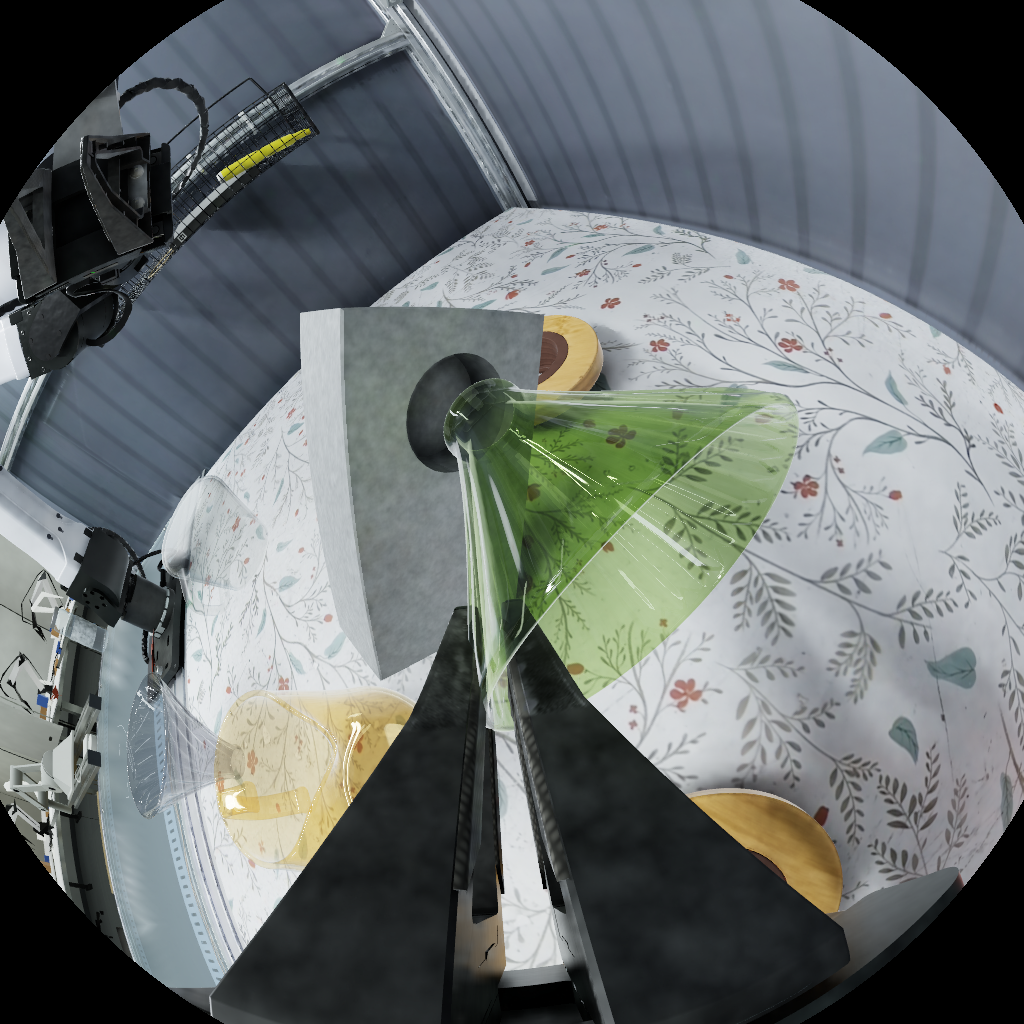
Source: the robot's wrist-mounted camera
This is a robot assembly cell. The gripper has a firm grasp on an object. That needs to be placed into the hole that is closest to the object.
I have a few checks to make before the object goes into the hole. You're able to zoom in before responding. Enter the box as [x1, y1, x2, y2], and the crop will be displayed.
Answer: [340, 240, 810, 710]
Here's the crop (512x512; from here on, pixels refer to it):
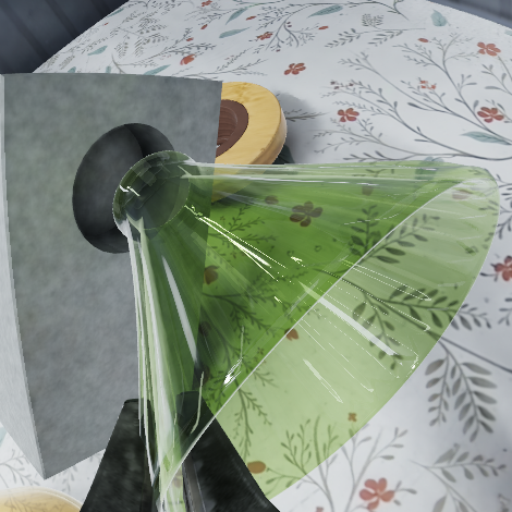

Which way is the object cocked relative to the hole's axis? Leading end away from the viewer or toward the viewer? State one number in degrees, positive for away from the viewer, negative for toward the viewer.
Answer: 3

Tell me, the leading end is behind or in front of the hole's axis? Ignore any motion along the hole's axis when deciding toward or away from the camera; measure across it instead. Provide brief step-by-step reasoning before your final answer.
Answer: Leading end at (156, 195), hole at (130, 189)
Gap along the axis ≈ 5.6 mm
Pushed straight in, it lands at (145, 191)
Its miss has a component of 14.1 px away from the viewer
Scale that way ≈ 2.47 px/mm
Offset = 14.1 / 2.47 = 5.7 mm
Final answer: behind

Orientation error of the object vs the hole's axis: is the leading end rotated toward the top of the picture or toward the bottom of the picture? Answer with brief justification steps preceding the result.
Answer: Leading end at (156, 195)
50 mm back along its center line: (265, 295)
If it were straight, that would be at (297, 247)
The difference has a component of 56.0 px toward the bottom of the picture
At about 4.31 px/mm, that's 56.0 / 4.31 = 13.0 mm
Its rear end leans asin(13.0 / 50) = 15° that way, so its leading end points toward the top of the picture
Final answer: up

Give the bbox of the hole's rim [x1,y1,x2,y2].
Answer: [72, 123, 179, 253]

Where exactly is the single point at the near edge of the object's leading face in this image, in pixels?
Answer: (117, 181)

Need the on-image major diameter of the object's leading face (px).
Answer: 100

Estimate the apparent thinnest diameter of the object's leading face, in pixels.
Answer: 74

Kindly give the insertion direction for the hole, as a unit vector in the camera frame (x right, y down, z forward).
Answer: [-0.69, -0.38, 0.61]

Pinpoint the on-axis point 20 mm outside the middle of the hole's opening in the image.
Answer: (175, 205)

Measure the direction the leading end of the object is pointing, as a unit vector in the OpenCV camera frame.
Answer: [-0.54, -0.60, 0.58]

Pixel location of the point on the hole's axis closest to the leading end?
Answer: (142, 193)
